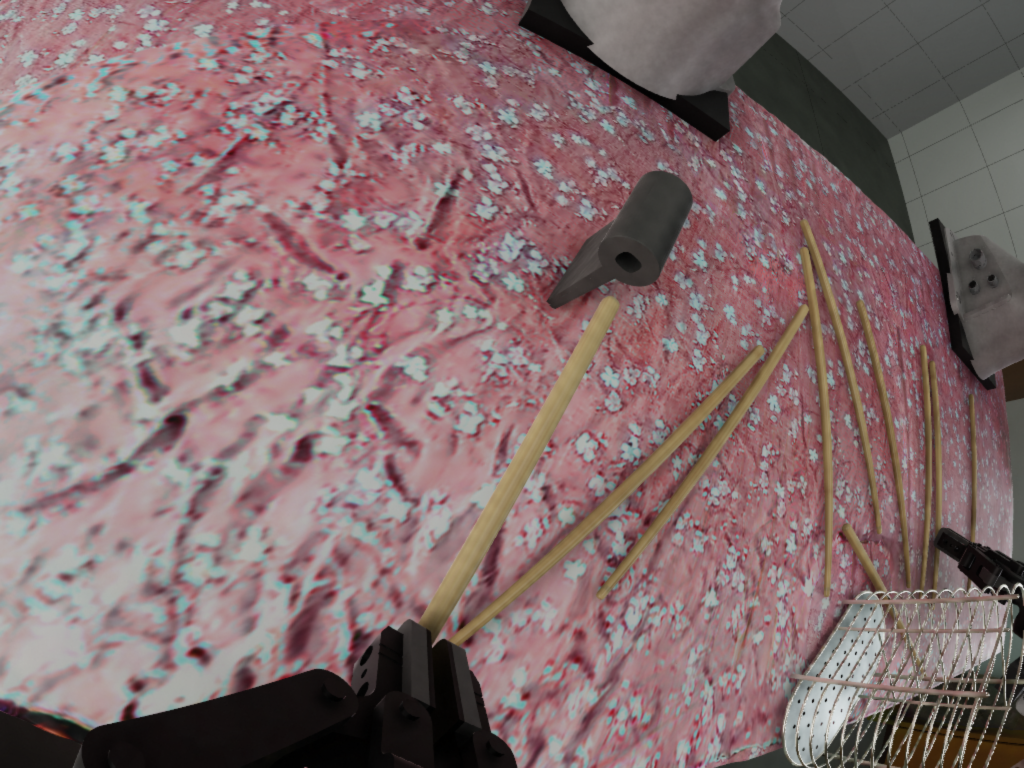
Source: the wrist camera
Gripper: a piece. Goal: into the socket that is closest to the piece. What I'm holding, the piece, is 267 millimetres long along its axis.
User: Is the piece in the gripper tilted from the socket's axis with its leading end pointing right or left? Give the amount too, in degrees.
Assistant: Left, 0.3°
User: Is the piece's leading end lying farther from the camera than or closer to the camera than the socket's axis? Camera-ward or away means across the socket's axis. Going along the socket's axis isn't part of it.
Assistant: Farther
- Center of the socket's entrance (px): [628, 262]
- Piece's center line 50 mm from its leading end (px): [557, 402]
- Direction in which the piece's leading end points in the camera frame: [0.47, -0.78, 0.41]
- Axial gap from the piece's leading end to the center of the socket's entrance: 17.8 mm
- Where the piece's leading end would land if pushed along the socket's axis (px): [629, 269]
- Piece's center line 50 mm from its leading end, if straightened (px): [556, 402]
